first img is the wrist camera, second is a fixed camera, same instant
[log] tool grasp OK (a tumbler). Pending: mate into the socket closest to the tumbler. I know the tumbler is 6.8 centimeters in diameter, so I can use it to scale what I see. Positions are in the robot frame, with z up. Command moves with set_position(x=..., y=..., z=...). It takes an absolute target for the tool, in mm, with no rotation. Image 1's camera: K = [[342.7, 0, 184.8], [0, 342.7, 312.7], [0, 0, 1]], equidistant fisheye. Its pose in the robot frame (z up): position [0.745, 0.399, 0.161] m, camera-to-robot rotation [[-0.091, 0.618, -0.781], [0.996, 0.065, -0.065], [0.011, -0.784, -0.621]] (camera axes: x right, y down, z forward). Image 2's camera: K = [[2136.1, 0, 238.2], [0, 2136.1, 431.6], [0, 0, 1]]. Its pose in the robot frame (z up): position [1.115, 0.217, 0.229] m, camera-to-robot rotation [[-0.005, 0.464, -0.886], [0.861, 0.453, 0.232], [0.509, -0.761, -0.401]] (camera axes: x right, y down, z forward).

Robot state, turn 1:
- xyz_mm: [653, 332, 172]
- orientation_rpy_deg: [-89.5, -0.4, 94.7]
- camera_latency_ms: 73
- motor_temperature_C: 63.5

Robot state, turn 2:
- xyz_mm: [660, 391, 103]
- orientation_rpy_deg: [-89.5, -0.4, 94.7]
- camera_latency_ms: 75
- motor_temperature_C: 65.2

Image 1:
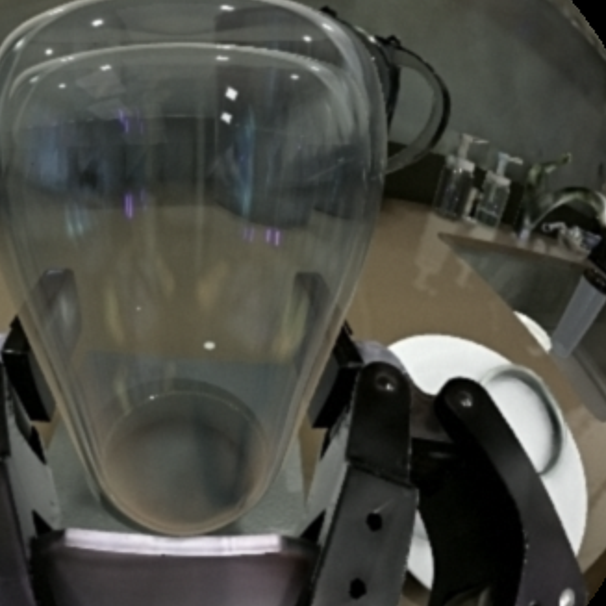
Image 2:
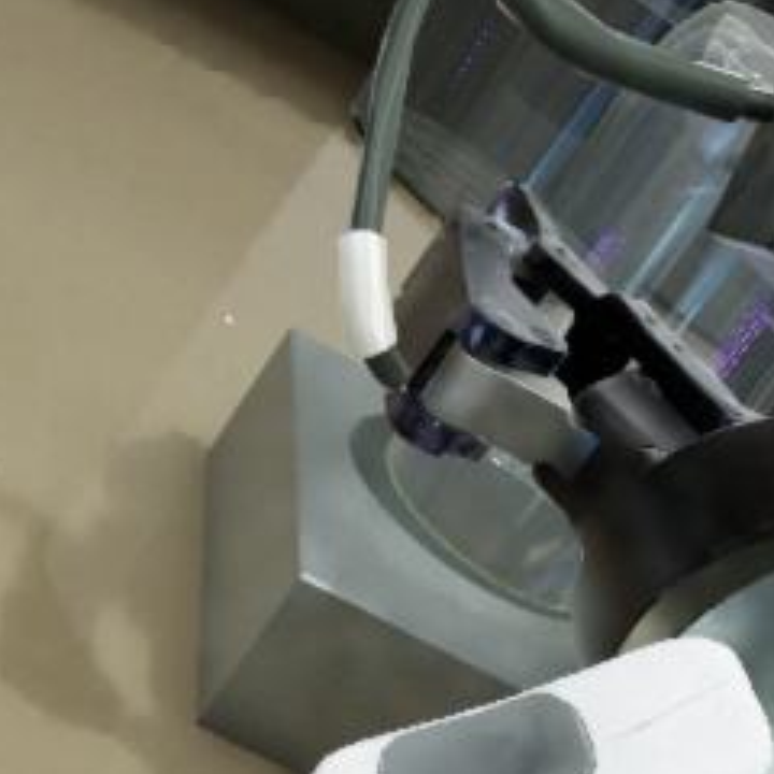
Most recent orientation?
[-89.5, -0.4, 94.7]

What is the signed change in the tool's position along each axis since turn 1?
[7, 59, -69]
